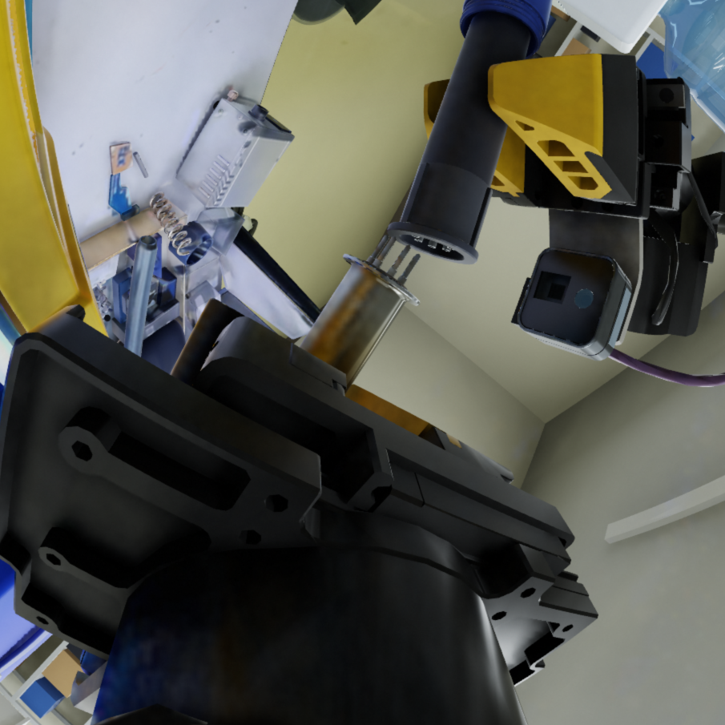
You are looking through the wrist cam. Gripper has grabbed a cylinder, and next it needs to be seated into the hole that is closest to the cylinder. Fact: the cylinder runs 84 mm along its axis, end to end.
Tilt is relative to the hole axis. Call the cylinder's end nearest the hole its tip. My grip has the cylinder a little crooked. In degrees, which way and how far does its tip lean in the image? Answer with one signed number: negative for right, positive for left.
-14°

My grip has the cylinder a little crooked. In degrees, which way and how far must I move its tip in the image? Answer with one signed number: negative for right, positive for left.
14°

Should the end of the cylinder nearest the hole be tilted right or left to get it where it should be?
left

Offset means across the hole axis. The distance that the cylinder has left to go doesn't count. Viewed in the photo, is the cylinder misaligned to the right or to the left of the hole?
Left

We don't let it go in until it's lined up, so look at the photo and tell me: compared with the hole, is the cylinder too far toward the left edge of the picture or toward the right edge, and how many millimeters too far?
Toward the left edge, 8.5 mm

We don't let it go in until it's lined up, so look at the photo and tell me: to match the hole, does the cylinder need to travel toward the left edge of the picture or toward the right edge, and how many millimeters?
Toward the right edge, 8.5 mm
